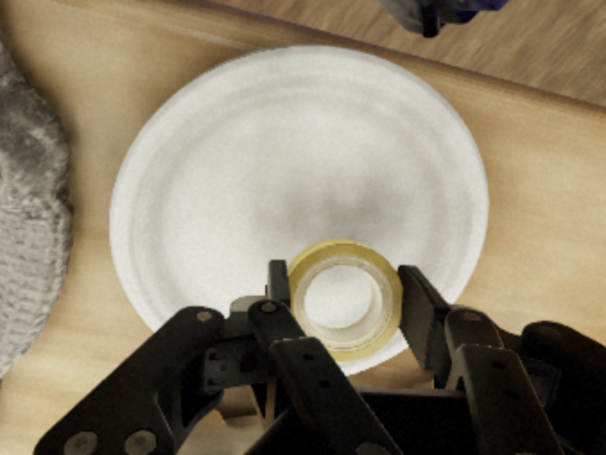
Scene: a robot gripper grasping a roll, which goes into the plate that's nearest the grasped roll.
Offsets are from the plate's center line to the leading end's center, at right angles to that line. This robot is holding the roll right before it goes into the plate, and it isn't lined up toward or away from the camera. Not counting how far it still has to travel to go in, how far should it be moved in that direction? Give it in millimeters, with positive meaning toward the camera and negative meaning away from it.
+17.1 mm
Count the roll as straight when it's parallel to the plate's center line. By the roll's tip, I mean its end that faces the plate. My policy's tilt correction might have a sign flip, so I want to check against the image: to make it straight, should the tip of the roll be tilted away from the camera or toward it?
The tip should be tilted toward the camera.
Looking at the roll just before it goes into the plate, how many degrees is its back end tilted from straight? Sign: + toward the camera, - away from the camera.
+21°
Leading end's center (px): x=336, y=294
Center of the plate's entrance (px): x=299, y=253
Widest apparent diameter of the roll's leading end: 113 px
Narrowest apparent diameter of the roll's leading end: 108 px
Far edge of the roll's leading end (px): x=353, y=345
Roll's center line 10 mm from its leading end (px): x=341, y=300
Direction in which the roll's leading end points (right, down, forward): [0.02, -0.12, 0.99]
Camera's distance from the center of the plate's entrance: 17.5 cm
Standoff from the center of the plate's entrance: 10.1 mm
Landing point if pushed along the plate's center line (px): x=331, y=280
